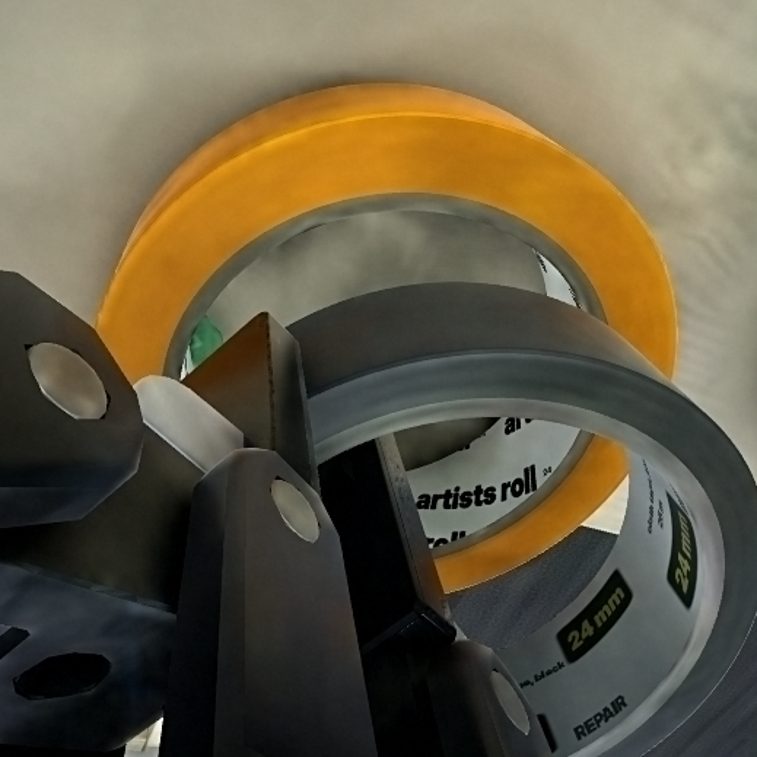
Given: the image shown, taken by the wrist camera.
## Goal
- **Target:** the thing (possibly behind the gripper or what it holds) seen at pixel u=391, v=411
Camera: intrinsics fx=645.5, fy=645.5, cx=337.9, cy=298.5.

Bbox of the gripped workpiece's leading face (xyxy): [165, 279, 679, 698]
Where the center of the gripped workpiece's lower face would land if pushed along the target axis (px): (416, 484)
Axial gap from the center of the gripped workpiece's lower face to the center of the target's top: 9 mm
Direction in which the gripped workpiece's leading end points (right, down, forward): [-0.08, -0.38, 0.92]

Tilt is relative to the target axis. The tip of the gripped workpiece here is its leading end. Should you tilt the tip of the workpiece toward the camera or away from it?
toward

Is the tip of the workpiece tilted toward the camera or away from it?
away

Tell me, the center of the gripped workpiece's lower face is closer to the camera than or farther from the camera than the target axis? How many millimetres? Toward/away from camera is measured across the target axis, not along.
19 mm farther

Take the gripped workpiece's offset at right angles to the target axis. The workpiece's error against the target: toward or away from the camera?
Away
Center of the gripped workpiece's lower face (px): (426, 520)
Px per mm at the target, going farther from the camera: 4.4
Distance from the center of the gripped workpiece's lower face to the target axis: 19 mm
